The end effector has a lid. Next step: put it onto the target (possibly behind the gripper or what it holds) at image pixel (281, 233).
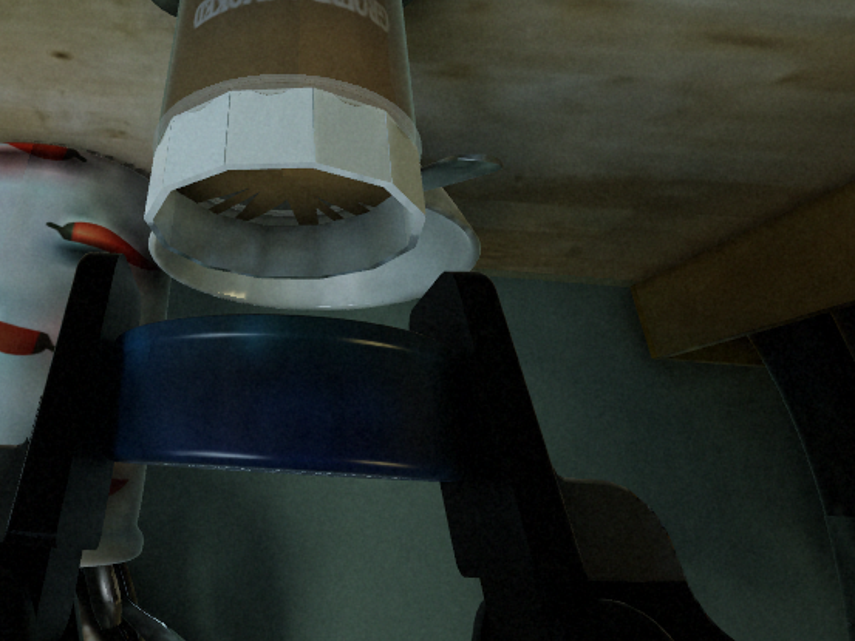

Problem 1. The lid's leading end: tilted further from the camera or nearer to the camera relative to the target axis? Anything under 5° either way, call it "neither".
neither
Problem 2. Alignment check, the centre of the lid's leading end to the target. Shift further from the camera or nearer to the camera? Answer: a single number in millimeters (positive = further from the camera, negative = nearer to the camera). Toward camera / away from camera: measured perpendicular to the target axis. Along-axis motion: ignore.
-6.3
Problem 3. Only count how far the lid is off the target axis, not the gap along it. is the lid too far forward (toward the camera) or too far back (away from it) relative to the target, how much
too far back, 6.3 mm
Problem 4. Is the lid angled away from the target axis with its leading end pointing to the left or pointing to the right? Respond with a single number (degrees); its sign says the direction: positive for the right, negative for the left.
-1
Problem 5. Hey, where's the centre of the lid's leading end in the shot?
(277, 357)
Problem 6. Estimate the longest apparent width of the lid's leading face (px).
337
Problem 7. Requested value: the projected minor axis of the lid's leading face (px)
69
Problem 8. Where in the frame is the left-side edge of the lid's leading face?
(119, 351)
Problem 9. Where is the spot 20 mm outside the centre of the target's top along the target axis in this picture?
(278, 356)
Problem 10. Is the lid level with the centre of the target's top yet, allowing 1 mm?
no
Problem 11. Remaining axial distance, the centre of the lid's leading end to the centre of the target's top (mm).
18.8 mm
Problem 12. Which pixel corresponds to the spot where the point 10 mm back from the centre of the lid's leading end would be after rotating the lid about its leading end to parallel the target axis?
(276, 425)
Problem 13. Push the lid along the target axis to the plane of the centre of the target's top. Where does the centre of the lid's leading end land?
(280, 248)
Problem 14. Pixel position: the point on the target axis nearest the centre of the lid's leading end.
(279, 348)
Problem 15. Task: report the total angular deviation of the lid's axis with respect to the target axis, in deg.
1
